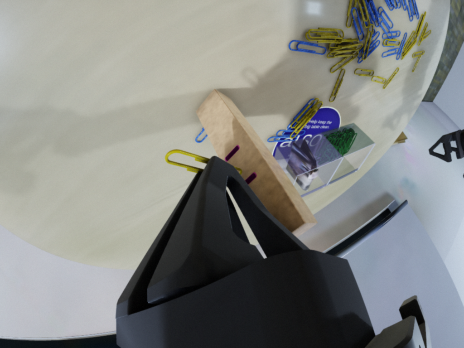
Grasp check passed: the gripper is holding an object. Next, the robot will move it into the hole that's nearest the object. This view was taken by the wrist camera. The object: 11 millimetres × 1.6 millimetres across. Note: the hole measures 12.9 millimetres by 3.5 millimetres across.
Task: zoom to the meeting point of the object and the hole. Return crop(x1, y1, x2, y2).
crop(180, 140, 280, 240)
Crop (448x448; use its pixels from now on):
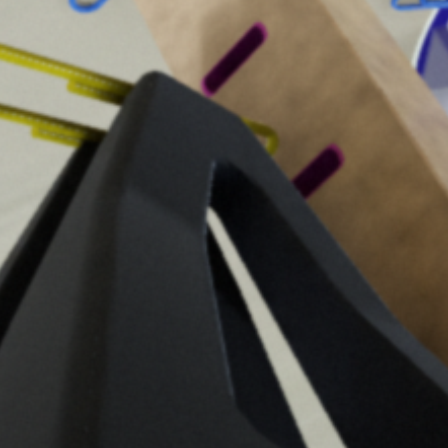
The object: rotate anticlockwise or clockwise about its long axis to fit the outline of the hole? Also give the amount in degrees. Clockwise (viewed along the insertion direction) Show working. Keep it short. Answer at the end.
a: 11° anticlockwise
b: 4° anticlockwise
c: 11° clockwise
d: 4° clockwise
Across its leading end, its midline runs from (248, 175) to (285, 143)
Matched to the hole, that would run from (249, 176) to (284, 141)
So it's rolled about 4° clockwise
Final answer: b
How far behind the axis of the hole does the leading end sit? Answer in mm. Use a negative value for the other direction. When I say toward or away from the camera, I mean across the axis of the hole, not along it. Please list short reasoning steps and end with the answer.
Leading end at (266, 159), hole at (304, 184)
Gap along the axis ≈ 4.9 mm
Pushed straight in, it lands at (289, 166)
Its miss has a component of 19.9 px away from the viewer
Scale that way ≈ 5.71 px/mm
Offset = 19.9 / 5.71 = 3.5 mm
Final answer: 3.5
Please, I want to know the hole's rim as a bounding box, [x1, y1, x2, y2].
[270, 148, 340, 219]
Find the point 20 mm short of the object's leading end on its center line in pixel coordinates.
(157, 130)
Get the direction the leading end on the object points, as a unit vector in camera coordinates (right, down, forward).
[0.67, 0.18, 0.72]
